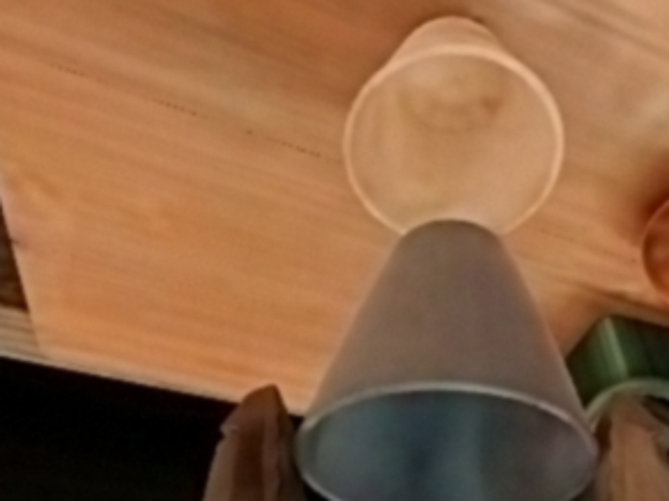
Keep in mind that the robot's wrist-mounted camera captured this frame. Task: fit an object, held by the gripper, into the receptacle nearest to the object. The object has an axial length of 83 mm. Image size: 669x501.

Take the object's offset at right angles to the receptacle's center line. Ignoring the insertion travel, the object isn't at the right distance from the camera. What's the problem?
It's too far from the camera.
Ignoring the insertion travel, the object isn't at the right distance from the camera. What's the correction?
Bring it closer to the camera.
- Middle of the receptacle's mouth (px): [453, 161]
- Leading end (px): [450, 266]
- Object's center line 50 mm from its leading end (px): [448, 371]
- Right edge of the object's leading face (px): [511, 266]
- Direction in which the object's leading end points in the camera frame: [0.02, -0.68, 0.74]
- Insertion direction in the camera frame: [0.00, -0.67, 0.74]
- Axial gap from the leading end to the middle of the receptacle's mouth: 32.5 mm
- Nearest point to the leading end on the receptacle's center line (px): [453, 207]
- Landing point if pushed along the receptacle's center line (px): [450, 217]
